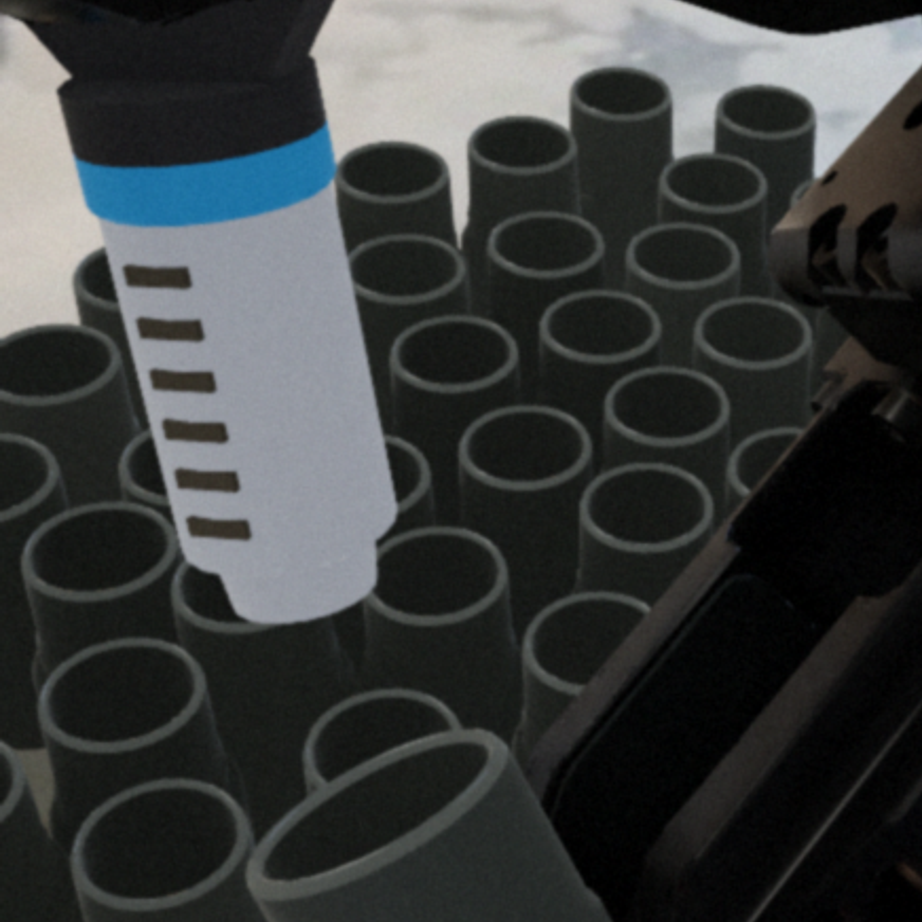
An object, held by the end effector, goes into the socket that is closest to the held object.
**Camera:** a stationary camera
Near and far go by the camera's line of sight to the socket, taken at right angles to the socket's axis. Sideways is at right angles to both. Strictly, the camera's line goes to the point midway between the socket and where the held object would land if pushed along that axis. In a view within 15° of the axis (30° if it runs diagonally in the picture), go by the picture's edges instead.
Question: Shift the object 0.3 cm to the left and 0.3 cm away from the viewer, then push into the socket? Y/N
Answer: No. Tilt the object's tail end 14° to the left and 13° away from the viewer, pivoting on its leading end. Then make that move, and push it straight in.
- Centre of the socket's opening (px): [374, 803]
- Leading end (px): [305, 589]
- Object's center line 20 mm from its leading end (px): [247, 333]
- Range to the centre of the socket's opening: 16.2 cm
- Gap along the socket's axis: 1.8 cm
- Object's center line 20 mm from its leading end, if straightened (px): [164, 346]
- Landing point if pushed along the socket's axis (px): [422, 791]
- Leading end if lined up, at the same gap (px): [257, 604]
